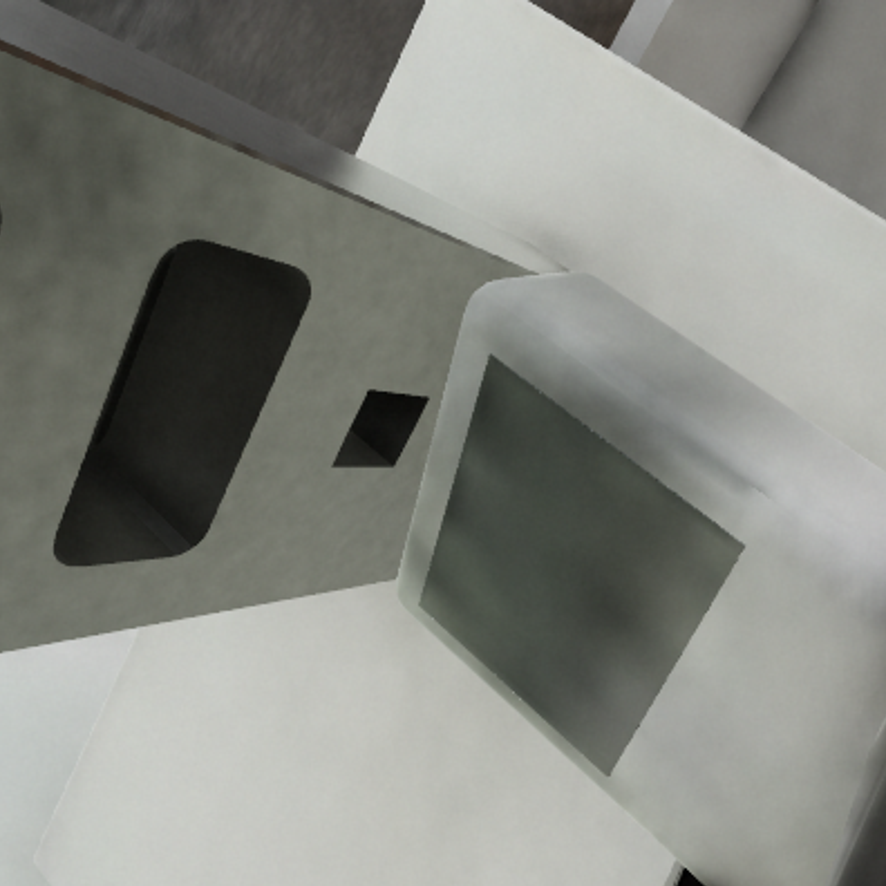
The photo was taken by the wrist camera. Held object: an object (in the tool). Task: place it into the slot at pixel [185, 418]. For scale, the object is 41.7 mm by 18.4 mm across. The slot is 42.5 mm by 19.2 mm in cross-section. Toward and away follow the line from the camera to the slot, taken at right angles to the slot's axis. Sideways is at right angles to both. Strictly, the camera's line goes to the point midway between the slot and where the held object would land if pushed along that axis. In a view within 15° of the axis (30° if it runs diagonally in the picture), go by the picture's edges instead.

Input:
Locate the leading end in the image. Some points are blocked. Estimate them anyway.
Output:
(474, 438)
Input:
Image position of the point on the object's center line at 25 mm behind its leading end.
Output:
(647, 576)
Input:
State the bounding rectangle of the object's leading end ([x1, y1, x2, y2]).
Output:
[383, 262, 577, 594]
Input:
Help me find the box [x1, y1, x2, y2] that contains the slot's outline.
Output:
[42, 229, 321, 571]
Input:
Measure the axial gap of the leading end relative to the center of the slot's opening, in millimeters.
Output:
30.5
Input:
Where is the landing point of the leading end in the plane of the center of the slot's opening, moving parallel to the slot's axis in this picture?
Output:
(297, 296)
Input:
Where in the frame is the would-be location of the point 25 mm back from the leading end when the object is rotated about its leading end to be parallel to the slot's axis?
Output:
(647, 576)
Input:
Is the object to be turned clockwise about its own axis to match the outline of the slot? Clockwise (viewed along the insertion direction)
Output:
yes
